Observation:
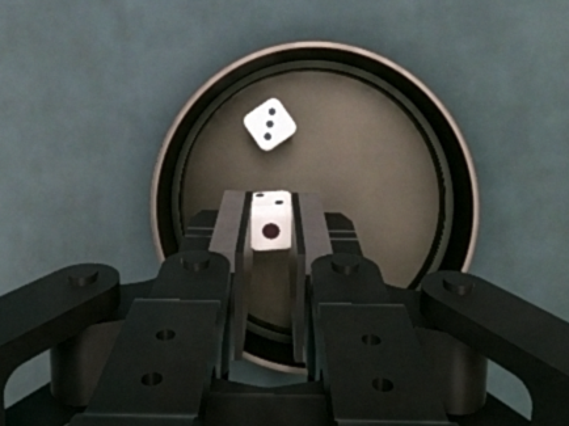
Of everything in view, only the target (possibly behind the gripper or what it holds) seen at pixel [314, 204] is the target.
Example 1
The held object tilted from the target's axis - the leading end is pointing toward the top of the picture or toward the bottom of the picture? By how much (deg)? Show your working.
Leading end at [271, 209]
10 mm back along its center line: [271, 229]
If it were straight, that would be at [271, 214]
The difference has a component of 15.4 px toward the bottom of the picture
At about 4.41 px/mm, that's 15.4 / 4.41 = 3.5 mm
Its back end leans asin(3.5 / 10) = 20° that way, so its leading end points toward the top of the picture
Answer: 20° up
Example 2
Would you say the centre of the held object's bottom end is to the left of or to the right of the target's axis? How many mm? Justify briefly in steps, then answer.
Leading end at [271, 209], target at [314, 204]
Gap along the axis ≈ 3.4 mm
Pushed straight in, it lands at [271, 207]
Its miss has a component of 43.1 px left
Scale that way ≈ 3.98 px/mm
Offset = 43.1 / 3.98 = 10.8 mm
Answer: 10.8 mm left
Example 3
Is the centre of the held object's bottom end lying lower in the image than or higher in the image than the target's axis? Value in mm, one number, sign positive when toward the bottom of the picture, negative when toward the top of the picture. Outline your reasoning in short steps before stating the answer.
Leading end at [271, 209], target at [314, 204]
Gap along the axis ≈ 3.4 mm
Pushed straight in, it lands at [271, 207]
Its miss has a component of 4.0 px toward the bottom of the picture
Scale that way ≈ 4.04 px/mm
Offset = 4.0 / 4.04 = 1.0 mm
Answer: 1.0
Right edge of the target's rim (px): [474, 204]
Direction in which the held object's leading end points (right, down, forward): [0.01, -0.25, 0.97]
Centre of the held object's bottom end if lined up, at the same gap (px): [315, 205]
